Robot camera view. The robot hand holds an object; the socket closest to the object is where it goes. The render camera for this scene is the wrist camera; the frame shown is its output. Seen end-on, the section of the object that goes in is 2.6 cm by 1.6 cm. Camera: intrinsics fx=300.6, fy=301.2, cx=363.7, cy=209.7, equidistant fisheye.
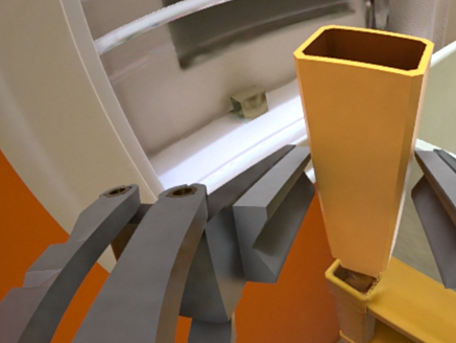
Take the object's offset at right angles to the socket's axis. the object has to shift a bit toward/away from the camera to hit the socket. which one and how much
away, 4.4 mm
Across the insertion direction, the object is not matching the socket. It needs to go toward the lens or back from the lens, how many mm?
Back from the lens, 4.4 mm.
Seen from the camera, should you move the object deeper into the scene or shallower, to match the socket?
Deeper
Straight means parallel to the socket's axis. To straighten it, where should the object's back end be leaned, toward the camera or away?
It should be leaned away from the camera.
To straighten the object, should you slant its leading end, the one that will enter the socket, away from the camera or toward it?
toward
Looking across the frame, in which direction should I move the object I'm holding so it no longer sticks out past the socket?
To the left.
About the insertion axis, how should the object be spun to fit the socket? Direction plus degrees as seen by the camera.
CW 17°
